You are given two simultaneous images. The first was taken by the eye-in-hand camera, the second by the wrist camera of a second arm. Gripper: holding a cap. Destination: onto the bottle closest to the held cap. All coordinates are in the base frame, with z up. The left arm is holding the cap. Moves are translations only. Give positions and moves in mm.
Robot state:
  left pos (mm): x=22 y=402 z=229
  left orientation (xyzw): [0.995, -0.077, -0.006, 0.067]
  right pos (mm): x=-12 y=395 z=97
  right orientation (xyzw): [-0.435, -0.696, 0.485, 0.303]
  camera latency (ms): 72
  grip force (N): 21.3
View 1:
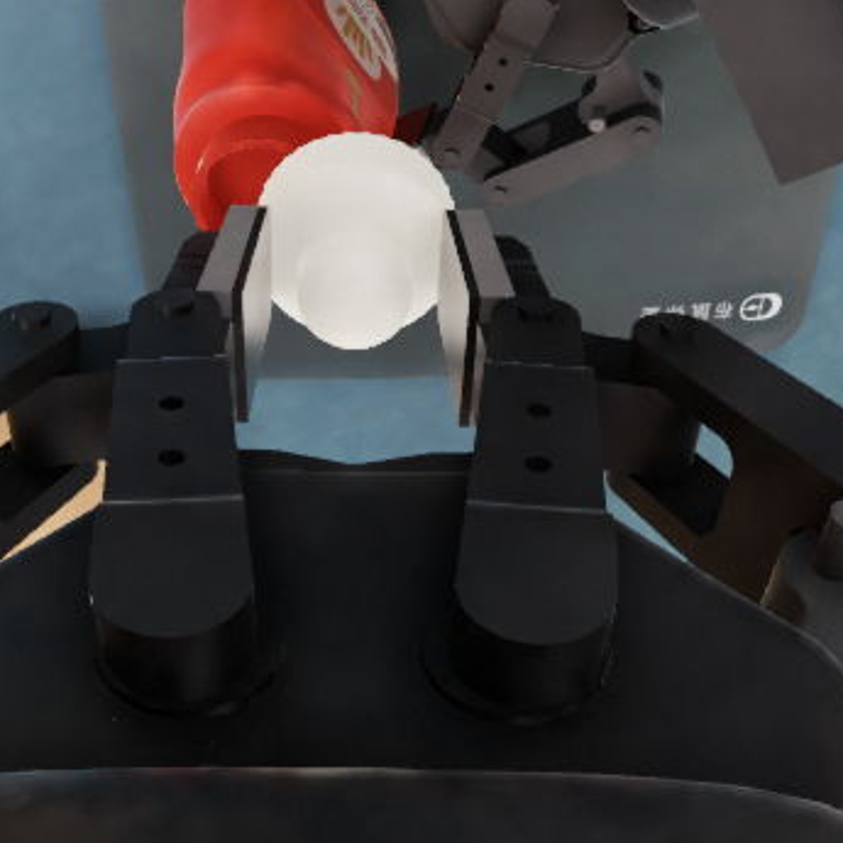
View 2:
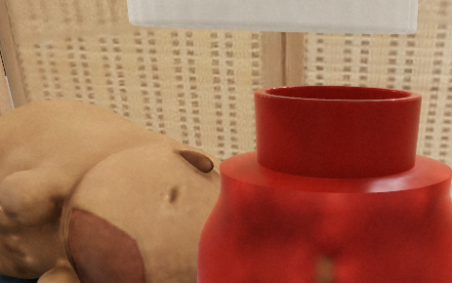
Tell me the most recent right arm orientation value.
[-0.435, -0.696, 0.485, 0.303]
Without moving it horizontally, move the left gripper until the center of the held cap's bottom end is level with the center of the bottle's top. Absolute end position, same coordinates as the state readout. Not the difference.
x=22 y=402 z=220
